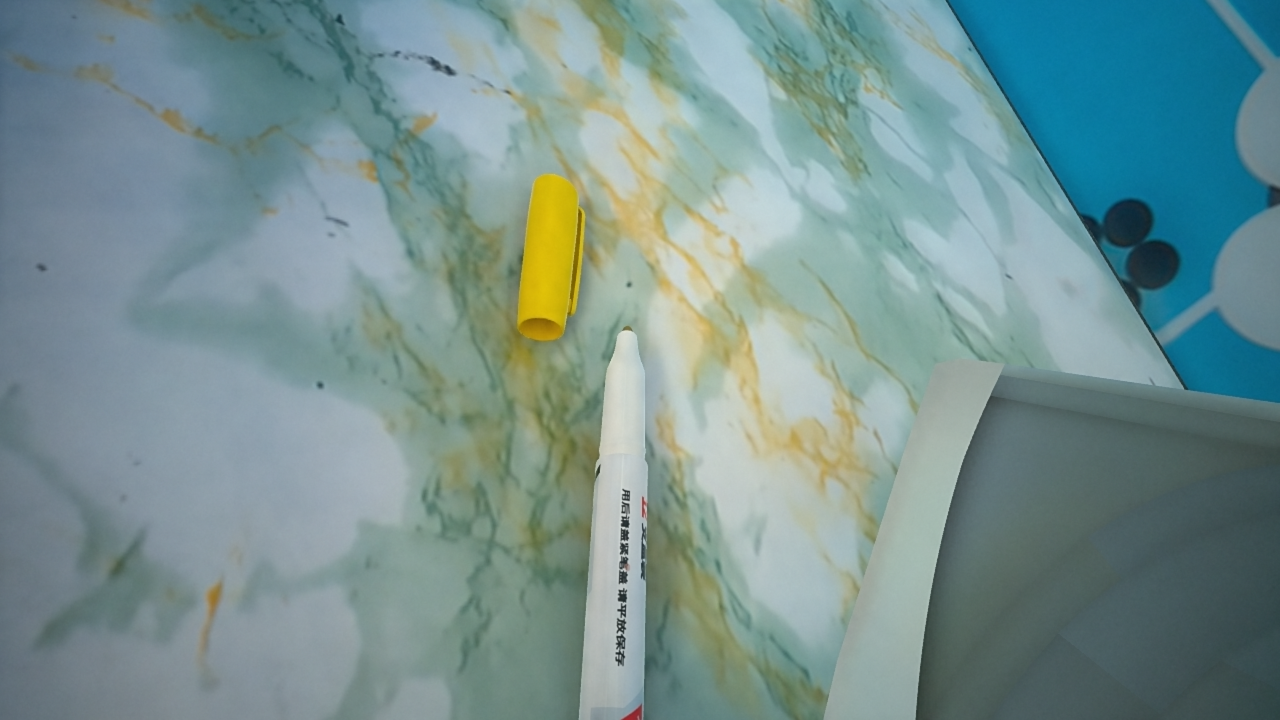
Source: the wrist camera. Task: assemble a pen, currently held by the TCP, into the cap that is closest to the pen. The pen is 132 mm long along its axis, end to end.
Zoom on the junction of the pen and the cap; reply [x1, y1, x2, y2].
[450, 170, 800, 520]
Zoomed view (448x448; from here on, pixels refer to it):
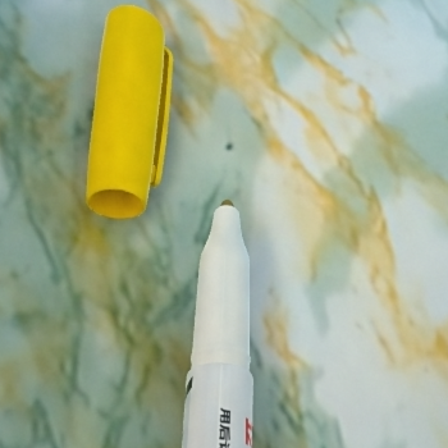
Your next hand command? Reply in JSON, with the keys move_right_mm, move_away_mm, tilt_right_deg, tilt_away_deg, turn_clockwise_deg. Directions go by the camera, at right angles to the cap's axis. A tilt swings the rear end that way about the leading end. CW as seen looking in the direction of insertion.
{"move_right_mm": -19.0, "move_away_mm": 7.8, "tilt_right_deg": 0, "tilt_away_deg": 3, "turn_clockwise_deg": 0}
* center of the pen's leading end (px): (227, 200)
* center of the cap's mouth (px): (116, 204)
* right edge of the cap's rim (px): (142, 206)
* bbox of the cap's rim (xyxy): [89, 189, 142, 218]
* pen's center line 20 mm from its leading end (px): (222, 303)
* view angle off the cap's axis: 59°
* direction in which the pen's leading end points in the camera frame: [0.02, -0.84, 0.55]
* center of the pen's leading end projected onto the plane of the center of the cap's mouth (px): (227, 188)
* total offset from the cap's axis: 20.5 mm
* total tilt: 3°
